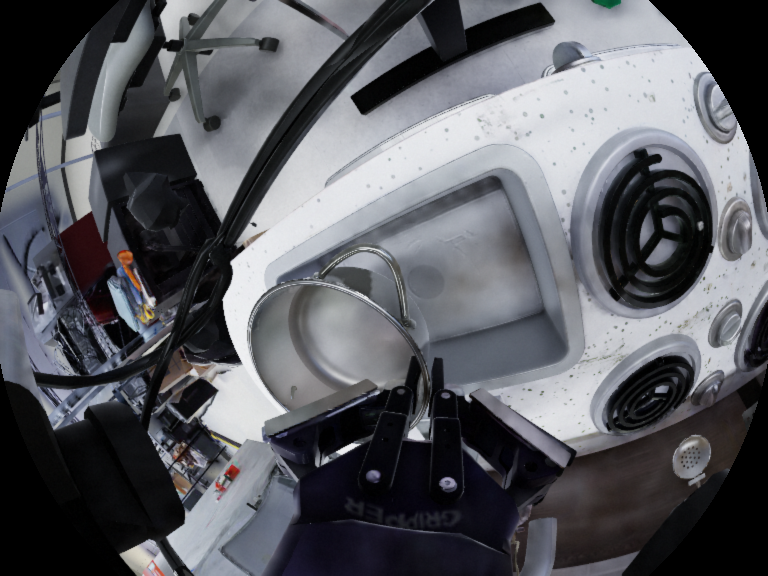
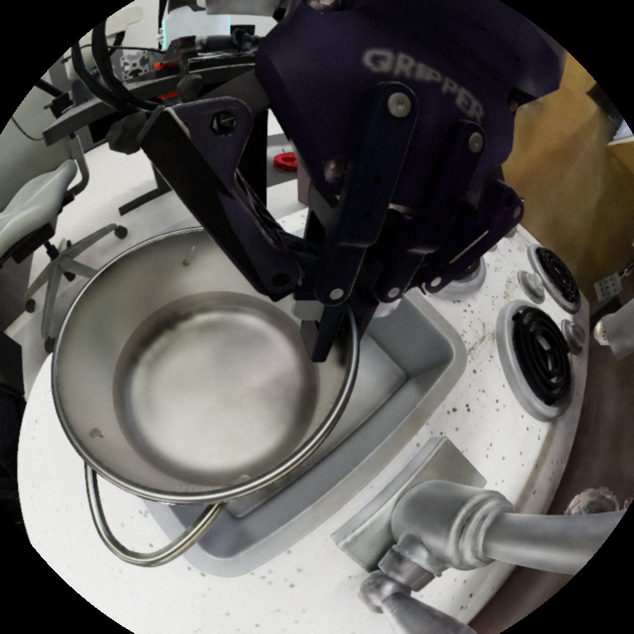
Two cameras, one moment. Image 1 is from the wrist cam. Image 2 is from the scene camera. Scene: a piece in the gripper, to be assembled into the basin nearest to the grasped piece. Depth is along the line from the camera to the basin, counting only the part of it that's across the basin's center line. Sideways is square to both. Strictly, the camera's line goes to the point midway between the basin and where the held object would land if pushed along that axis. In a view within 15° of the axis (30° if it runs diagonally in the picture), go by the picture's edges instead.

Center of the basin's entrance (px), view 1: [411, 321]
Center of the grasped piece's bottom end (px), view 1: [359, 333]
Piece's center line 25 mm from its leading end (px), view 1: [347, 349]
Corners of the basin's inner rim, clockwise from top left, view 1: [269, 281], [514, 159], [571, 360], [354, 400]
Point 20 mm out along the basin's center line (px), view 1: [404, 336]
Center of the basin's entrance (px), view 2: [280, 362]
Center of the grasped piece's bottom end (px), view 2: [214, 383]
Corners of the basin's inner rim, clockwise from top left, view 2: [99, 358], [328, 228], [460, 351], [215, 567]
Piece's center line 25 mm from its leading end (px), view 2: [204, 362]
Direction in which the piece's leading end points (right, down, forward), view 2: [-0.16, 0.64, 0.75]
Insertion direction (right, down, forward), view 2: [-0.13, 0.51, 0.85]
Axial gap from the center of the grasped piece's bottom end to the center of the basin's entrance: 12 mm
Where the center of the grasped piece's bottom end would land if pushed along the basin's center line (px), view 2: [219, 388]
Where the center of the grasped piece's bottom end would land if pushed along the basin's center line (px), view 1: [364, 325]
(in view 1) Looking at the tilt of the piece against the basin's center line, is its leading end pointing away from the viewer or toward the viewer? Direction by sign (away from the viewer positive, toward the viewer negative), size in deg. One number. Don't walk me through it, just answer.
9
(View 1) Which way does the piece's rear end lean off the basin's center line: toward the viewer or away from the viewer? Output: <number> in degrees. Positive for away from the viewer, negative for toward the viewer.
-9
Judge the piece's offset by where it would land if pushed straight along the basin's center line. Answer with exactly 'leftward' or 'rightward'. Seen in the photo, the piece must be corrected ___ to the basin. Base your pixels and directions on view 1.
rightward
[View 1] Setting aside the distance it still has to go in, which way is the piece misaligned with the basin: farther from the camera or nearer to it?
Farther
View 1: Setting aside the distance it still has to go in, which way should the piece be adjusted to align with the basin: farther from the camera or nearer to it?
Nearer
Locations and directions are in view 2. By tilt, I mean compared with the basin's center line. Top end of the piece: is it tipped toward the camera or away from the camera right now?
away
